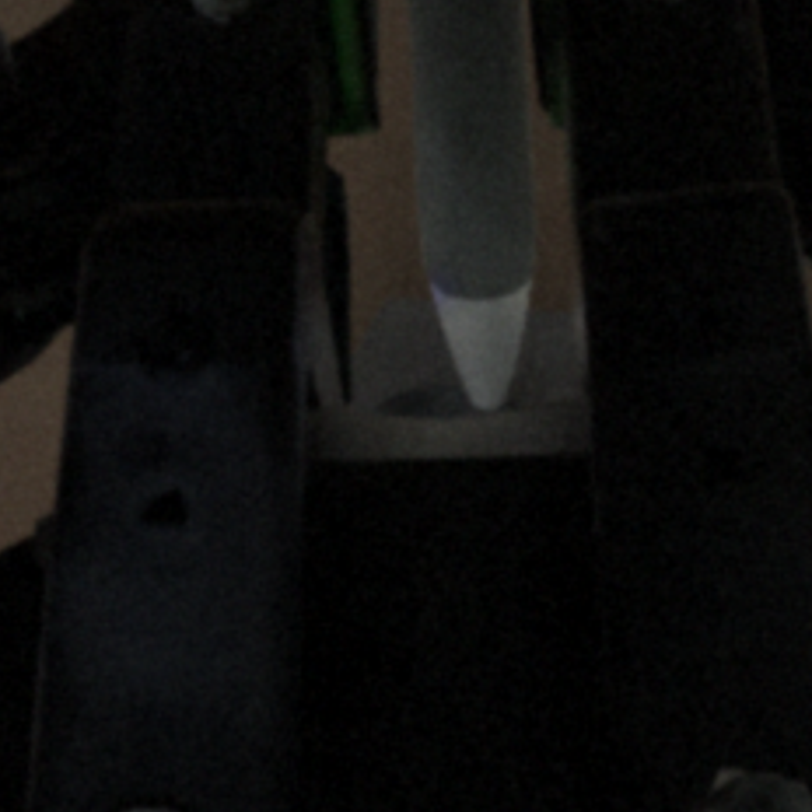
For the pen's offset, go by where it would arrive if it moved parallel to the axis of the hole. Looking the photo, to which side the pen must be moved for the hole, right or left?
Left

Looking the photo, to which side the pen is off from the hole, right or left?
Right

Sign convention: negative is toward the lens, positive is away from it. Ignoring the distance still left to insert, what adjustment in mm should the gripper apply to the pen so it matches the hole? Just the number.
-4.2
